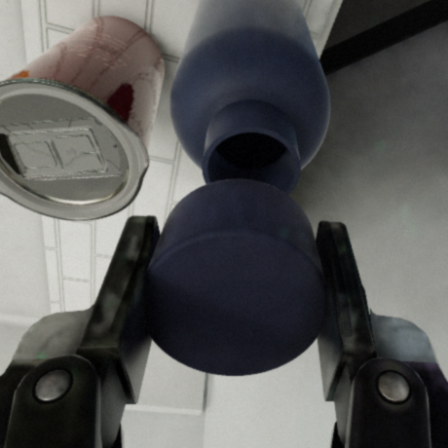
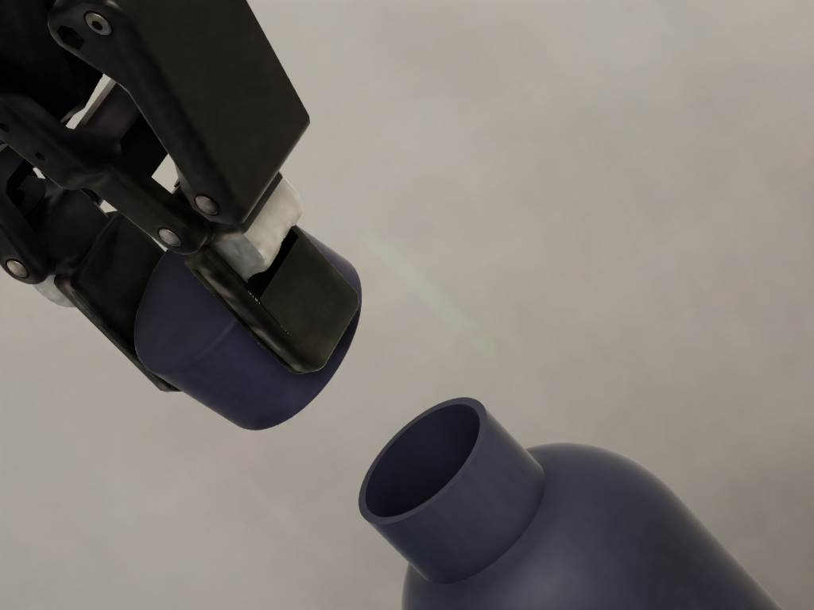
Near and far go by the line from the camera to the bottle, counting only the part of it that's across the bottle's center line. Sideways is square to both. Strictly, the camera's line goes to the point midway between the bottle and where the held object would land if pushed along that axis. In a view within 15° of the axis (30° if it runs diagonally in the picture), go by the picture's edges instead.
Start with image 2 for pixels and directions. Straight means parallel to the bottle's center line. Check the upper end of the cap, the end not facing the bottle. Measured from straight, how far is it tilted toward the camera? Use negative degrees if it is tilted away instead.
8°
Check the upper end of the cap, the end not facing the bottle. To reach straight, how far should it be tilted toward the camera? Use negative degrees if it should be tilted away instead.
-8°
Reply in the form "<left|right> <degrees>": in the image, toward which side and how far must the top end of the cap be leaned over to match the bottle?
right 11
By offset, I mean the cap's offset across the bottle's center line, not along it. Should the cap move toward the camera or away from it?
away
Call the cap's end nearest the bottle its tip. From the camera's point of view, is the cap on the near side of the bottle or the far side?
The near side.
